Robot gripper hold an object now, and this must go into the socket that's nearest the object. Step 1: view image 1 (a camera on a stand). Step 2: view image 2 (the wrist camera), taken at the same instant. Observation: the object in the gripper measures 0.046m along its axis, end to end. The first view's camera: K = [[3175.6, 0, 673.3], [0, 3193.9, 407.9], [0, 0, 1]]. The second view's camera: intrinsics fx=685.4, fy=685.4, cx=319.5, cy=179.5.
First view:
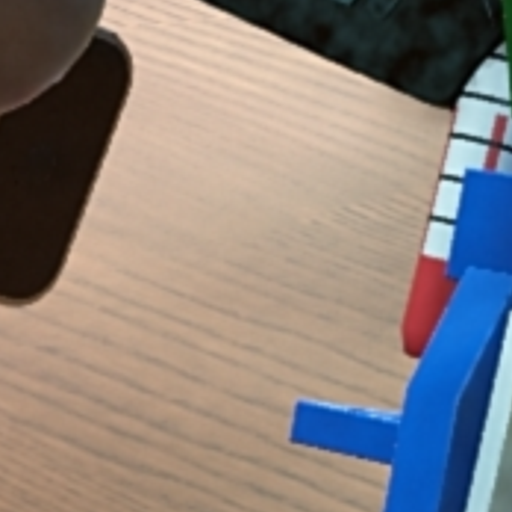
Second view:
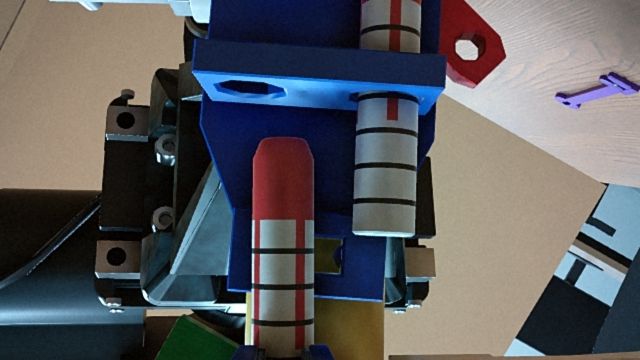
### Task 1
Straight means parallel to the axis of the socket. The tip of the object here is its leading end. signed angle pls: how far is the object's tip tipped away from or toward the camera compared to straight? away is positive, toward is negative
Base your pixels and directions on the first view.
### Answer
-2°

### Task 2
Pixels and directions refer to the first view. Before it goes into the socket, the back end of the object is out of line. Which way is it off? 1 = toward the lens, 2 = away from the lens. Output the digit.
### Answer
2

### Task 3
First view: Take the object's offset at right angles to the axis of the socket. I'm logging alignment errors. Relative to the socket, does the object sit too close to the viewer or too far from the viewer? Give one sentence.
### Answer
It sits too far from the viewer.

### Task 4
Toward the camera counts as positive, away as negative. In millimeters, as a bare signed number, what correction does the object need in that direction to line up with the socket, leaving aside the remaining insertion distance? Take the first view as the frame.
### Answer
3.7

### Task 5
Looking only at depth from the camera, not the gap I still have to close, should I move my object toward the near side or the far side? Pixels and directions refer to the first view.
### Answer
Toward the near side.

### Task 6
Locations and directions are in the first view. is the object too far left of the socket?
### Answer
no

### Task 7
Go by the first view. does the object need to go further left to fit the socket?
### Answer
yes

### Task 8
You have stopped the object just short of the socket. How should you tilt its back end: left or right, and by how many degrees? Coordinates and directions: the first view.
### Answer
Left, 3°

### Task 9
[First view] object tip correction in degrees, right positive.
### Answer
3

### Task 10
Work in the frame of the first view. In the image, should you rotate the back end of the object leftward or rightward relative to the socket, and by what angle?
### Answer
Leftward, 3°
